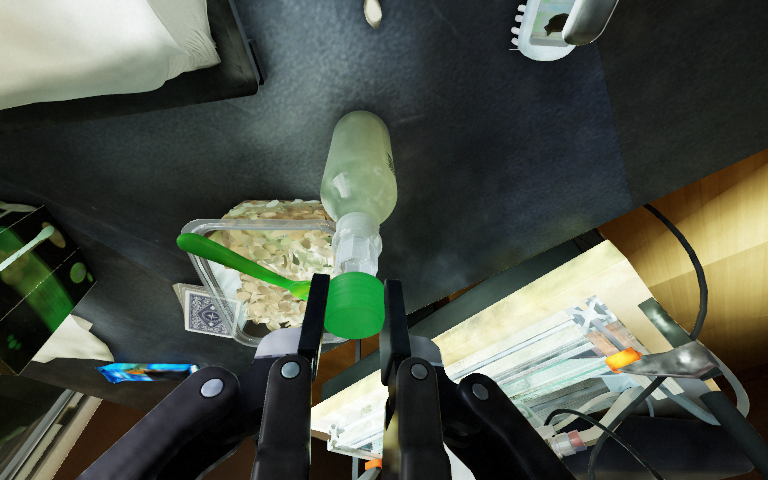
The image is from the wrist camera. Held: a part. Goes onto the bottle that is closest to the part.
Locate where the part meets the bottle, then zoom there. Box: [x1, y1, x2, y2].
[280, 240, 390, 350]
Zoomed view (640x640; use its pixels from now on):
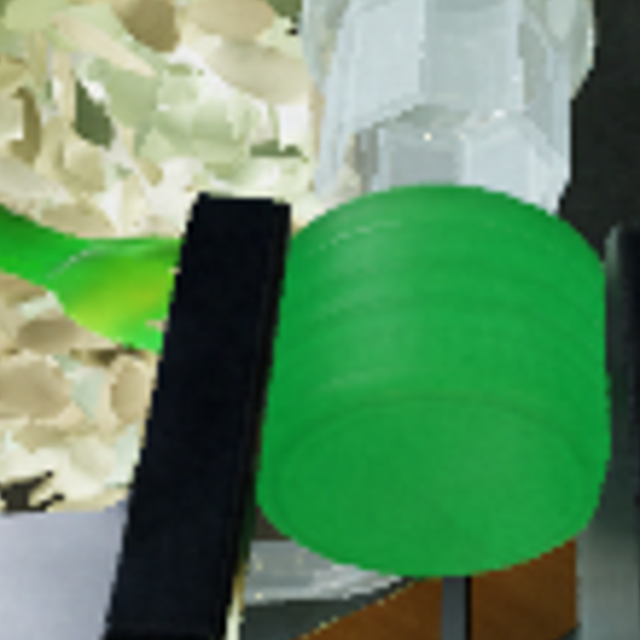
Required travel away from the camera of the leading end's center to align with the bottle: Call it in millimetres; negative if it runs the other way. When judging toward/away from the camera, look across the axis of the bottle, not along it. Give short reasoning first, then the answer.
Leading end at [438, 282], bottle at [442, 183]
Gap along the axis ≈ 8.7 mm
Pushed straight on, it lands at [441, 197]
Its miss has a component of 14.5 px further from the camera
Scale that way ≈ 8.84 px/mm
Offset = 14.5 / 8.84 = 1.6 mm
So: -1.6
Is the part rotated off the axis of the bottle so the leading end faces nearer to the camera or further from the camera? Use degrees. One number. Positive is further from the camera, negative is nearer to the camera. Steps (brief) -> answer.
Leading end at [438, 282]
10 mm back along its center line: [435, 393]
If it were straight, that would be at [433, 390]
The difference has a component of 3.0 px further from the camera
At about 8.78 px/mm, that's 3.0 / 8.78 = 0.3 mm
Its back end leans asin(0.3 / 10) = 2° that way, so its leading end points nearer to the camera
So: -2
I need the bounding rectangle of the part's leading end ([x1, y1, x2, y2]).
[269, 169, 603, 381]
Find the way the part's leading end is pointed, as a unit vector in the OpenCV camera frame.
[-0.05, -0.67, 0.74]
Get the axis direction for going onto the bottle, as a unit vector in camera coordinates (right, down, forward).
[-0.04, -0.64, 0.77]
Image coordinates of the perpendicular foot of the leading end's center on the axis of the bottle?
[438, 267]
